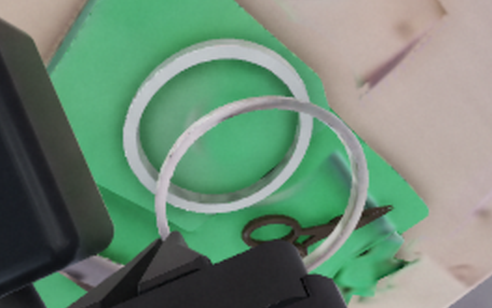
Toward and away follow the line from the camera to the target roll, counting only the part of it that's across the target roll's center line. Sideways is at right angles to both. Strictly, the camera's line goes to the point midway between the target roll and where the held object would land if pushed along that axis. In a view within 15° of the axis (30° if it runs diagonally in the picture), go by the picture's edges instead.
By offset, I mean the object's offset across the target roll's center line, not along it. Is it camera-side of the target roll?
No.
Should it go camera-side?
Yes.
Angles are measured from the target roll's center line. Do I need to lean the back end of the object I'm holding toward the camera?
No.
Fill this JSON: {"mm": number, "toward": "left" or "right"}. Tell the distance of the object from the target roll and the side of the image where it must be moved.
{"mm": 5, "toward": "left"}
